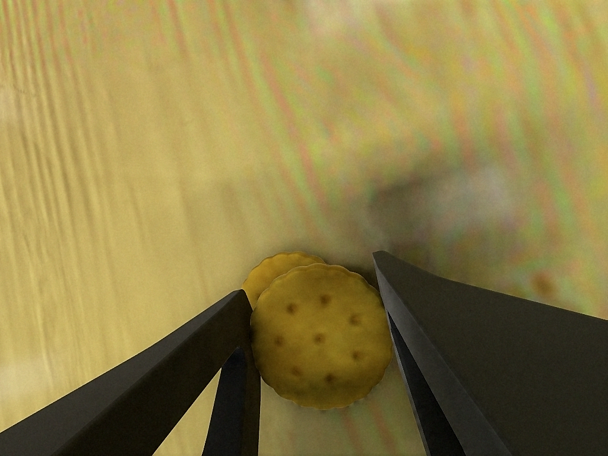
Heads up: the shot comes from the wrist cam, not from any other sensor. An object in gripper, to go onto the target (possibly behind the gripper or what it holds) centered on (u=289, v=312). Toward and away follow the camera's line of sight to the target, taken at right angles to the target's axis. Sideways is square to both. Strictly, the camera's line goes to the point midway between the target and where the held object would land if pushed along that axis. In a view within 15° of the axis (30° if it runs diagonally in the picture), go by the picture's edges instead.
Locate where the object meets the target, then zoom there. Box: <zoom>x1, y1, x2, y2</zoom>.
<zoom>220, 106, 570, 456</zoom>
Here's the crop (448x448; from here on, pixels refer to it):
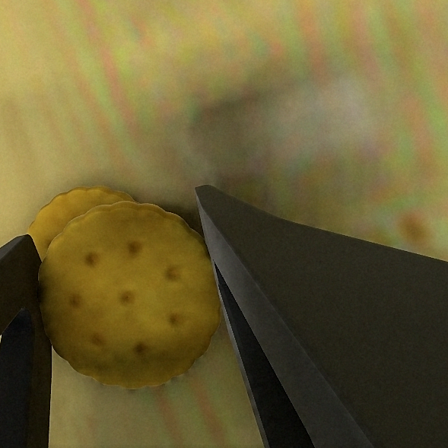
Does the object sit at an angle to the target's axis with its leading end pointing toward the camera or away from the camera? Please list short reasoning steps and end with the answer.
Leading end at [129, 289]
10 mm back along its center line: [126, 306]
If it were straight, that would be at [112, 301]
The difference has a component of 9.3 px toward the camera
At about 5.34 px/mm, that's 9.3 / 5.34 = 1.7 mm
Its back end leans asin(1.7 / 10) = 10° that way, so its leading end points away from the camera
=> away
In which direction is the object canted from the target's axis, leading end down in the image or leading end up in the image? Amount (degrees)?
up, 11°
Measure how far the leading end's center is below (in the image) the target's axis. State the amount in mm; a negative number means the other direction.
8.5
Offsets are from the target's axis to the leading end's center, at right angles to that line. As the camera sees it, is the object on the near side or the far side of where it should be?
the near side
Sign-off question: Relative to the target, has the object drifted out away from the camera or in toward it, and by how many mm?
In toward the camera, 9.4 mm
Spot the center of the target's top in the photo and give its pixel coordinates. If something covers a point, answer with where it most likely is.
[88, 264]
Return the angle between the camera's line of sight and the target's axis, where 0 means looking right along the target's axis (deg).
24°
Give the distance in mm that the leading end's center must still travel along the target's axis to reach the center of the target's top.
9.6 mm
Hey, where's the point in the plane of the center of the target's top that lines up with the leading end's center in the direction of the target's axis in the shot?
[142, 279]
